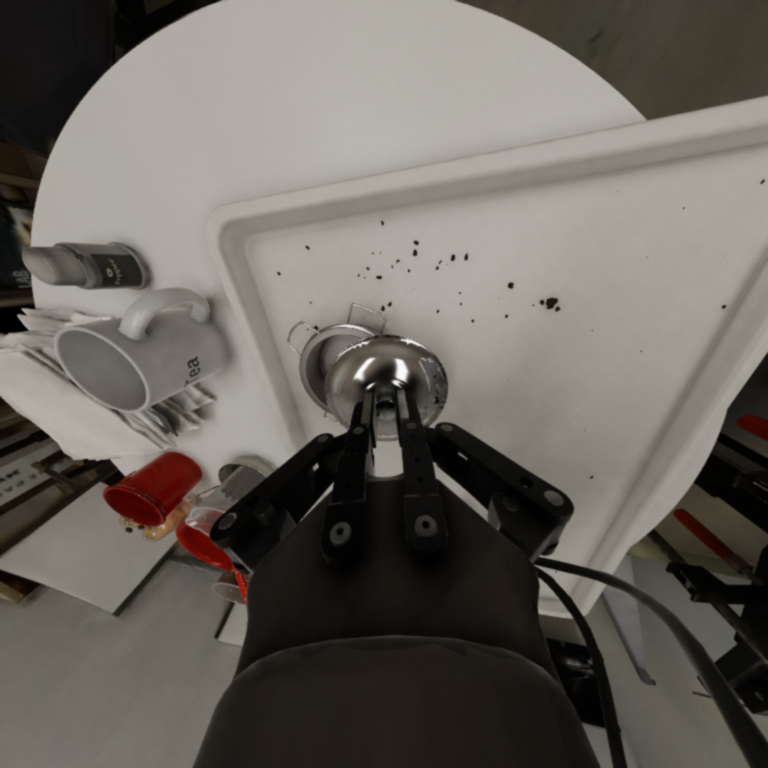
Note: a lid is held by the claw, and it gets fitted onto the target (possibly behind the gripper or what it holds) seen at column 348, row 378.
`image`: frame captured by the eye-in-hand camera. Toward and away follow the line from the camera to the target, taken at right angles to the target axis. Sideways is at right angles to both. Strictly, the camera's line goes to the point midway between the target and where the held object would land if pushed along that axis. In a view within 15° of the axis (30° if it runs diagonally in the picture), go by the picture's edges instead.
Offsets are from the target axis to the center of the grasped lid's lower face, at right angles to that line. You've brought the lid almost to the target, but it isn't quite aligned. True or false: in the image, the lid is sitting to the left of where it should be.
False
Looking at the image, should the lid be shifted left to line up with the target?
Yes
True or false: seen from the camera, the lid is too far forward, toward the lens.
True
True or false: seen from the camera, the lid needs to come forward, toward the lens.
False
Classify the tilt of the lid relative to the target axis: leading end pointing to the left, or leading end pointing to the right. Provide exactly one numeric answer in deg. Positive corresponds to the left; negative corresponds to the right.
+8
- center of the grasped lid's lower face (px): (386, 394)
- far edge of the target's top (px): (333, 415)
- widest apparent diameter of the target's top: 105 px
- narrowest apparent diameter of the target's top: 89 px
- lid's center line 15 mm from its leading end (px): (386, 405)
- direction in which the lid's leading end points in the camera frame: [0.00, -0.48, 0.88]
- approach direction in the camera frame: [0.14, -0.46, 0.88]
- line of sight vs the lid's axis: 31 degrees
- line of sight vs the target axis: 31 degrees
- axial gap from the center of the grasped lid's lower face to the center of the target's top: 0.0343 m
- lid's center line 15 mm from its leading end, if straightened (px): (383, 404)
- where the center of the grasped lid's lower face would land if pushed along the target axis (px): (391, 376)
